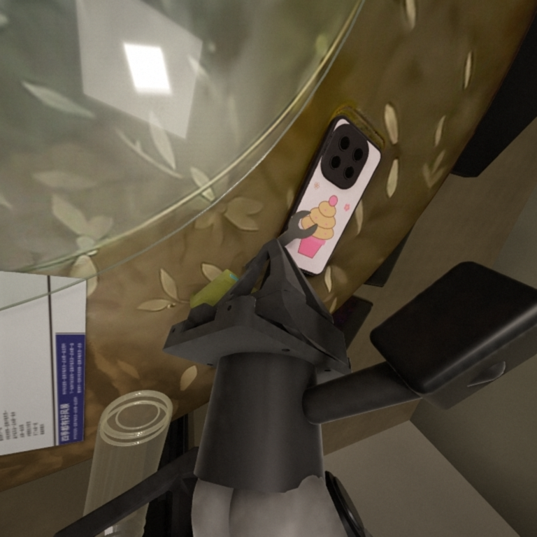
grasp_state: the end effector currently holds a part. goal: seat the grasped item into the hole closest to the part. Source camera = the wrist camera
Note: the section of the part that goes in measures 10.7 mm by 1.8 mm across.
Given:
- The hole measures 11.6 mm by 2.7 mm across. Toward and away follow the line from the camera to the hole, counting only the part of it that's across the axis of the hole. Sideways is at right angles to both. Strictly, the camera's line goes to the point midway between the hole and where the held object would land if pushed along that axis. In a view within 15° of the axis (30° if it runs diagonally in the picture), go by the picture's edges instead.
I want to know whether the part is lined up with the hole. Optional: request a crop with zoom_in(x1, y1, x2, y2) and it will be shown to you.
zoom_in(190, 230, 290, 330)
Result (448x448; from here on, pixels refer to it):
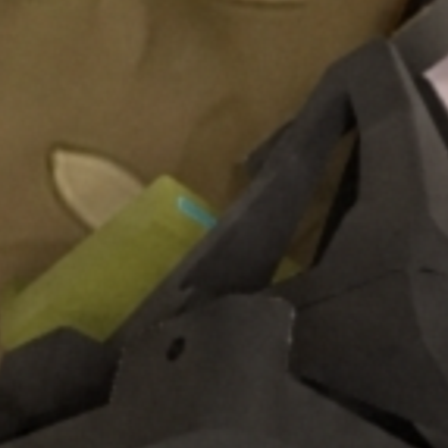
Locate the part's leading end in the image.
(252, 176)
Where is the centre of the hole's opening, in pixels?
(202, 217)
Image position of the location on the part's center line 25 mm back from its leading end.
(339, 107)
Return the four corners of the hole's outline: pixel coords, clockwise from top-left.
(182, 198), (223, 226), (222, 235), (180, 207)
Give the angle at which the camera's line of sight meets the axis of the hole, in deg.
55°
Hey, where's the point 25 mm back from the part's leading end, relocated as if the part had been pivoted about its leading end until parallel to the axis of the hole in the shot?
(335, 111)
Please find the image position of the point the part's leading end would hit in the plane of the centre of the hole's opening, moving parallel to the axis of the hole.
(217, 203)
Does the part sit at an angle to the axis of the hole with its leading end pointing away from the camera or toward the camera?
Toward
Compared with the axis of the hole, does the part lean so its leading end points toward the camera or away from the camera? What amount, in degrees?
Toward, 7°
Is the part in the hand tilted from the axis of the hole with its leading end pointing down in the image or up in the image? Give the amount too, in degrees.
0°
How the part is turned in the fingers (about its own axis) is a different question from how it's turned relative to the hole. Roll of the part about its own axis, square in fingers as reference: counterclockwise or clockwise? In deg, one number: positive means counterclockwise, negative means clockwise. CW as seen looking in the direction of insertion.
-6
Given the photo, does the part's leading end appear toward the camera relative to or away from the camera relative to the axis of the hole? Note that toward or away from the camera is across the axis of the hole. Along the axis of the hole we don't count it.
Away
